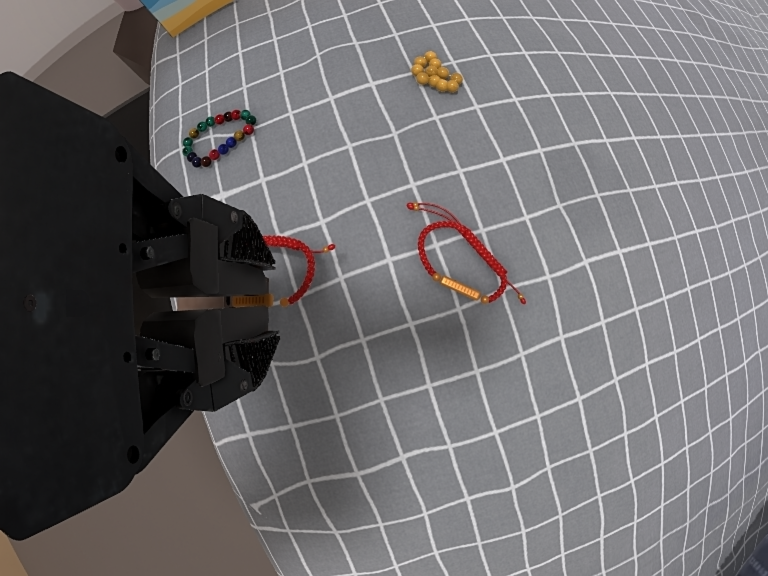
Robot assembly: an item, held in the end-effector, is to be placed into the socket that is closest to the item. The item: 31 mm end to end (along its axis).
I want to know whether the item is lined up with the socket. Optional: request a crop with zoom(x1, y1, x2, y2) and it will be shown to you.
zoom(180, 250, 280, 350)
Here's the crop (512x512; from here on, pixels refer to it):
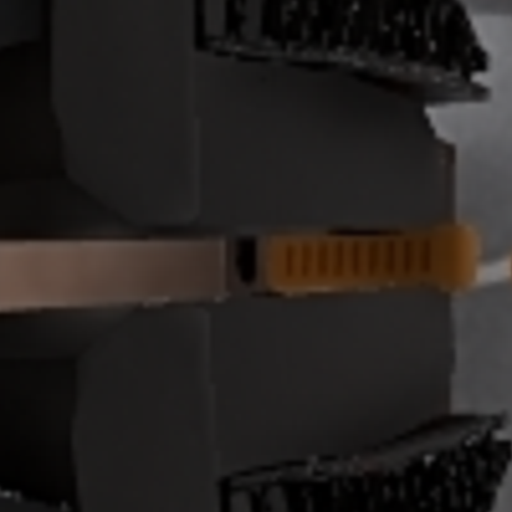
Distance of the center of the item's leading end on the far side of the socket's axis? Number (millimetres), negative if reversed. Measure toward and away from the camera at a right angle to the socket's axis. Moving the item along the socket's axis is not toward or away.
-1.9
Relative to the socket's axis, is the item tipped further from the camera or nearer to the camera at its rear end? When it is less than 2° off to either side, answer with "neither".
Nearer
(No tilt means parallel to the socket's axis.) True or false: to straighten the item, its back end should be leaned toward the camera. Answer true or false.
false
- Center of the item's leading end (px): (274, 261)
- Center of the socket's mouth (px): (247, 248)
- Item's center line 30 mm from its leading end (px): (469, 256)
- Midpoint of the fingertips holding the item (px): (409, 258)
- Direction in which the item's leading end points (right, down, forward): [-0.93, 0.04, 0.36]
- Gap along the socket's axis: 4.4 mm
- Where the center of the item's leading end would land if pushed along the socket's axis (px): (241, 262)
